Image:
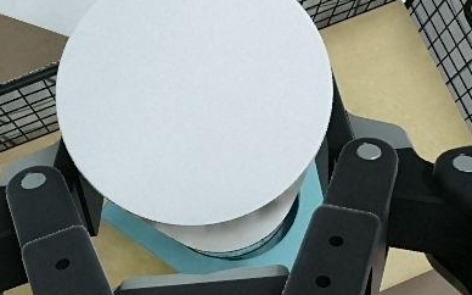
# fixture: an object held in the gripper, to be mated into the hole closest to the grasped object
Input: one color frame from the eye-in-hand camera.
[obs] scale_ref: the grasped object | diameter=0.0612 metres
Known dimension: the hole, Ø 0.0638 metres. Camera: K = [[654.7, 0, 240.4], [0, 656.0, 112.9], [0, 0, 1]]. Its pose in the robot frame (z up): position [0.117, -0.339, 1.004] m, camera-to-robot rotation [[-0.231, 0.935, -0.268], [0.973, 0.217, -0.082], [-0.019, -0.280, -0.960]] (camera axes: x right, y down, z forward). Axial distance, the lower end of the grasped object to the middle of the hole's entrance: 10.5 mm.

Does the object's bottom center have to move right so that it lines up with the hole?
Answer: yes
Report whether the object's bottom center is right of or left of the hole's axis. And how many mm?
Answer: left, 3.8 mm
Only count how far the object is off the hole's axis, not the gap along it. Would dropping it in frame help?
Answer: No
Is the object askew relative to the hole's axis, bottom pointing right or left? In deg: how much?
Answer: left, 0.3°
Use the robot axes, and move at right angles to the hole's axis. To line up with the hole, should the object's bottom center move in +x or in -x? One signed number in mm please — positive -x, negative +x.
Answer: 2.1
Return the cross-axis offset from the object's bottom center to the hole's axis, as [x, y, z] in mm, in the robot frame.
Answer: [-2.1, 3.4, 0.0]
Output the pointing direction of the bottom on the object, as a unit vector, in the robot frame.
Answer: [-0.04, -0.01, -1.00]
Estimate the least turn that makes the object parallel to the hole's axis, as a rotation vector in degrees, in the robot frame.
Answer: [1, -2, 0]
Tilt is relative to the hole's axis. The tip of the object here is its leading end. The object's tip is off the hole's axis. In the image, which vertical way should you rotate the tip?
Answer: Down
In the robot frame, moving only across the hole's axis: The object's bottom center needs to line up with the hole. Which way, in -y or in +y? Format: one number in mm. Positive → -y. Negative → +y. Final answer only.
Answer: -3.4
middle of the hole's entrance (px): (234, 193)
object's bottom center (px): (225, 192)
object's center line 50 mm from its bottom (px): (220, 176)
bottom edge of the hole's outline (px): (234, 260)
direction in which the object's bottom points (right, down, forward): [0.01, 0.24, 0.97]
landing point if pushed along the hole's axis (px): (226, 195)
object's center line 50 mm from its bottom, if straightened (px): (220, 171)
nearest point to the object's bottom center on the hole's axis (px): (233, 189)
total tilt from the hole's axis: 2.5°
